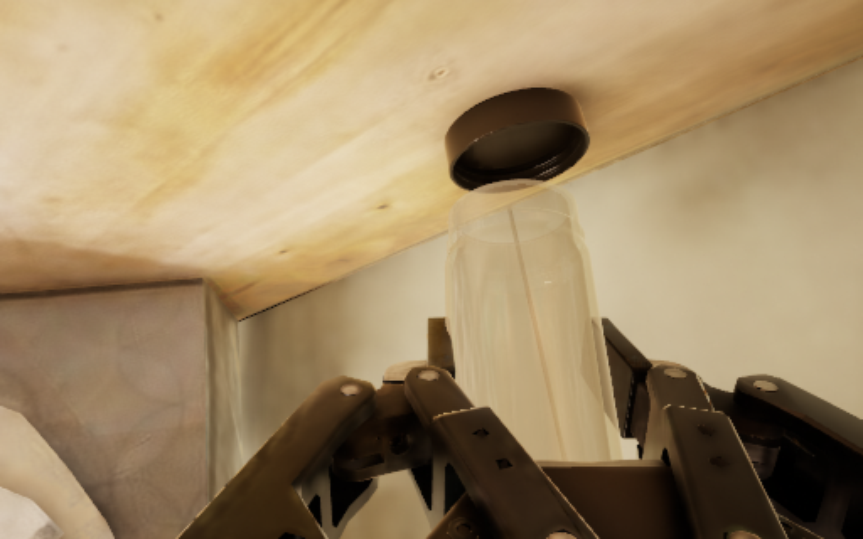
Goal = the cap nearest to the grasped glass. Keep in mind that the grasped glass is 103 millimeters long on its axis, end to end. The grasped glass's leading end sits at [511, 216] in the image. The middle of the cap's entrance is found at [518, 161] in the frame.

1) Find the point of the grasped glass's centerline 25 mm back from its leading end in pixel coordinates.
[517, 281]
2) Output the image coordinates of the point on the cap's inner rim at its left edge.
[453, 178]
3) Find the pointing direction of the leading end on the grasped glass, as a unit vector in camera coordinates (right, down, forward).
[-0.01, -0.90, 0.43]
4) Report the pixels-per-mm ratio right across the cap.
2.9
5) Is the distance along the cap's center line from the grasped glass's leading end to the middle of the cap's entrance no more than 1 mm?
no
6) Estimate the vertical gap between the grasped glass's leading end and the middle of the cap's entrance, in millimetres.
19.8
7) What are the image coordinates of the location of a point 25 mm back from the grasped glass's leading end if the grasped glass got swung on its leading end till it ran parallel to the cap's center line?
[526, 284]
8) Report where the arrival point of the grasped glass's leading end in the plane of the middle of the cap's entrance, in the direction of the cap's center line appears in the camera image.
[500, 166]
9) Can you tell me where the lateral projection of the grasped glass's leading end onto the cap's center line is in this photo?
[530, 211]
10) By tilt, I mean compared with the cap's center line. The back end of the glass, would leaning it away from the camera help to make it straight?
Yes
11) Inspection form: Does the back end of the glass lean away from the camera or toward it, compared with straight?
The back end leans 10° toward the camera.
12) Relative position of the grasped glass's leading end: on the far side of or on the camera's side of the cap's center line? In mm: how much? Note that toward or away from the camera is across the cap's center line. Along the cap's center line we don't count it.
0.0 mm
